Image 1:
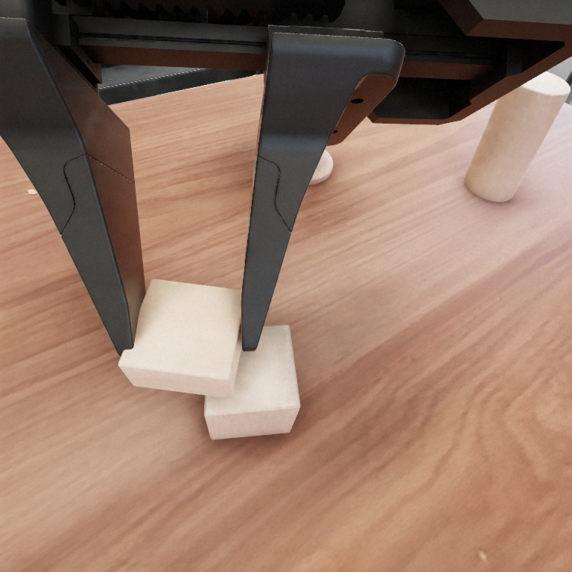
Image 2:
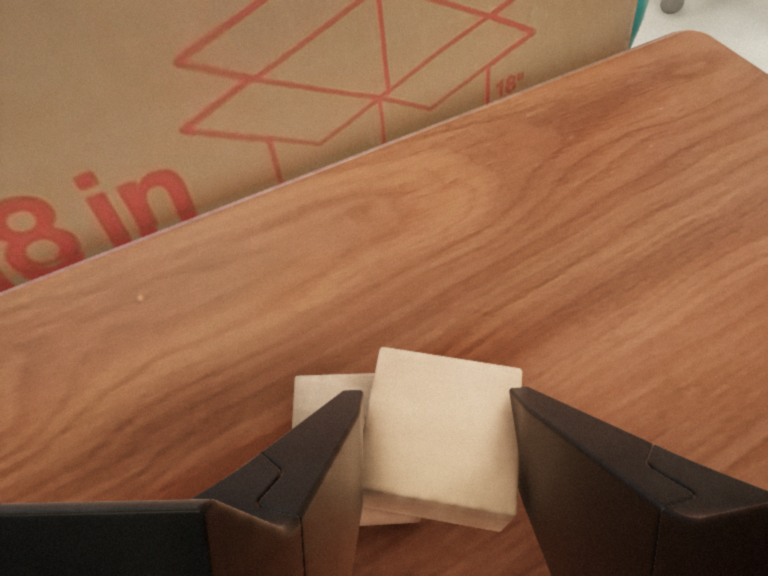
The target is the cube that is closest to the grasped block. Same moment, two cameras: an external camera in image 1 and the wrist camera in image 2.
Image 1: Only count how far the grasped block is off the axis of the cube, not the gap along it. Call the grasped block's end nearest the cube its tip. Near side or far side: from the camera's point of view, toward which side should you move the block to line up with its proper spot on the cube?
Near side
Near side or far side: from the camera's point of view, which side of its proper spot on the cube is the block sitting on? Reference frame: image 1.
Far side
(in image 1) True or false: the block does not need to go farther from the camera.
True
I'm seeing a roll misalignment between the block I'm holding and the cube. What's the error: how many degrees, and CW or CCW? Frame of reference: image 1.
12.1° CW
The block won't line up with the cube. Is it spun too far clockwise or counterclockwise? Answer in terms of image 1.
It's spun 12.1° too far clockwise.
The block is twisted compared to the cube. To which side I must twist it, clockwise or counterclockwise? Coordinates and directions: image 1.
Counterclockwise
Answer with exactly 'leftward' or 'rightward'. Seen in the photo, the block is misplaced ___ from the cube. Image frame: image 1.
leftward
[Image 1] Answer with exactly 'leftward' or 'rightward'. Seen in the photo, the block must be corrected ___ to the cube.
rightward
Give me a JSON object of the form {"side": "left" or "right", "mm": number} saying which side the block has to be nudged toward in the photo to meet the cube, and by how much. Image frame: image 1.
{"side": "right", "mm": 17}
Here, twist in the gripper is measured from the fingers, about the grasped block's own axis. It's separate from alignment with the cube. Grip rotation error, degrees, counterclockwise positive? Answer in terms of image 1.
-11.2°
